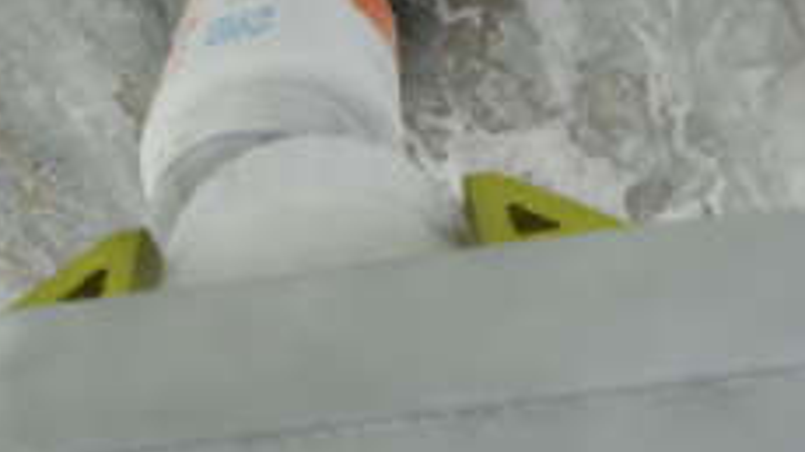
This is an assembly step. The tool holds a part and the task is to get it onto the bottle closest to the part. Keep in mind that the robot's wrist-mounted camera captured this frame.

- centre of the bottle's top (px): [263, 237]
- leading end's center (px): [319, 280]
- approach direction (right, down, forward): [0.02, -0.54, 0.84]
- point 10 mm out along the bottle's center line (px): [259, 274]
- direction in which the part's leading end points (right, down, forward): [-0.02, -0.43, 0.90]
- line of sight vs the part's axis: 27°
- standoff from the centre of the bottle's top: 18.3 mm
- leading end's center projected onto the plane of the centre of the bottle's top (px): [323, 210]

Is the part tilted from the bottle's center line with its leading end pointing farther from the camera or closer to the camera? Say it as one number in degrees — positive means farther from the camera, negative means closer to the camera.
7

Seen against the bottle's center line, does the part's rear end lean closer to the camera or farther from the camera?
closer

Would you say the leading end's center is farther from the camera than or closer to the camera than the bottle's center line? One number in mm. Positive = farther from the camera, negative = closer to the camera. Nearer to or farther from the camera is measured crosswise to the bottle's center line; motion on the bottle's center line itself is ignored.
-5.6

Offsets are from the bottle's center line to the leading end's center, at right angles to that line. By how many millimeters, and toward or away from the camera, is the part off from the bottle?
5.6 mm toward the camera.
